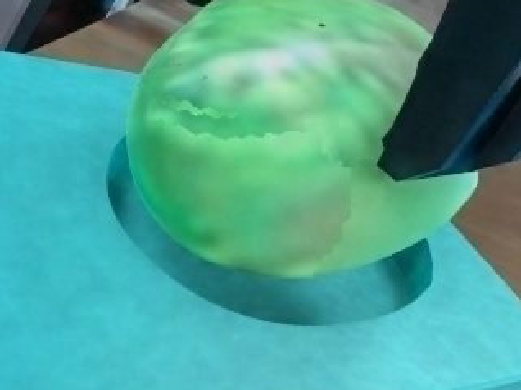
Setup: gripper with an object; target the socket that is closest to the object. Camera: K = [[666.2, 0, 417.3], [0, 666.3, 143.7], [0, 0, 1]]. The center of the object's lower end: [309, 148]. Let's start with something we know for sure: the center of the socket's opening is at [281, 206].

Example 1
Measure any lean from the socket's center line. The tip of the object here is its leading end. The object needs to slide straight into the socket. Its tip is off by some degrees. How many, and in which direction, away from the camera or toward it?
17 degrees, away from the camera.

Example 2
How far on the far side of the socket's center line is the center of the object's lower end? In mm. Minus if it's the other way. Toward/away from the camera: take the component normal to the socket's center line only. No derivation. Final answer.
-0.9
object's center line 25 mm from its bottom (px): [319, 33]
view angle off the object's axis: 50°
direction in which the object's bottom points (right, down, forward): [-0.17, 0.76, 0.62]
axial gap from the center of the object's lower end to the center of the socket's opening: 14.3 mm
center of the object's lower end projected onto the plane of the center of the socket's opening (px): [280, 208]
